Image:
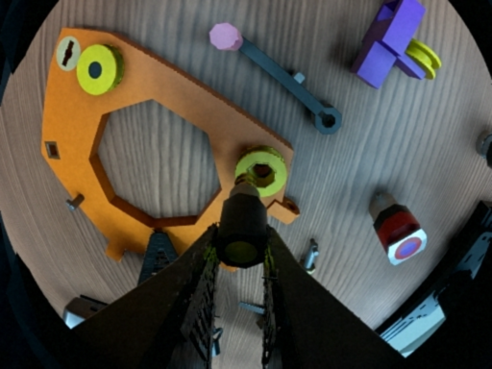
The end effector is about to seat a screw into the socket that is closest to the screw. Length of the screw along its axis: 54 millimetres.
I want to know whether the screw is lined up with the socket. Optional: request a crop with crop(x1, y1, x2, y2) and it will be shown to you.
crop(190, 140, 320, 270)
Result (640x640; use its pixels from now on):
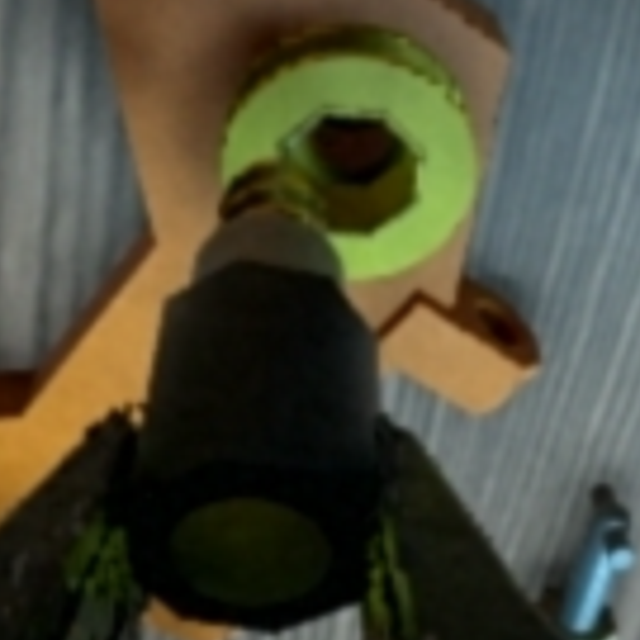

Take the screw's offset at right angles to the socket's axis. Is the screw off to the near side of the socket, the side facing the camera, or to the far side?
near

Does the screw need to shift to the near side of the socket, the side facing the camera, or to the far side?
far

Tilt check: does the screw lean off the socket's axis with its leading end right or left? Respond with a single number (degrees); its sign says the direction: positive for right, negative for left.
-0.5

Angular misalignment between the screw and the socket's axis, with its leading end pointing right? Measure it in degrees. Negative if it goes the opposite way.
-0.5

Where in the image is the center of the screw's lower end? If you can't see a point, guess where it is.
(273, 198)

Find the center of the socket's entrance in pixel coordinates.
(348, 175)

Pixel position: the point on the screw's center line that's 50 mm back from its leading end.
(251, 522)

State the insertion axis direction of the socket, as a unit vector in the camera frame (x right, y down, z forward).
[0.04, -0.52, 0.85]

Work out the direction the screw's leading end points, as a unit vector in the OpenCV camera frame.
[0.03, -0.54, 0.84]

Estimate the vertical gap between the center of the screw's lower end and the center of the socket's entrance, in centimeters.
1.80 cm

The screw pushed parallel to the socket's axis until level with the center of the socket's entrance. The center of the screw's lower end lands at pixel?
(279, 127)

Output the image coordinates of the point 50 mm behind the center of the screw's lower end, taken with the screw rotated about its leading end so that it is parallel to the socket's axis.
(246, 515)

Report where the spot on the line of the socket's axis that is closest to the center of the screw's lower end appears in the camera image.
(350, 250)

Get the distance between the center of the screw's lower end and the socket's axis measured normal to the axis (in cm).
1.14 cm
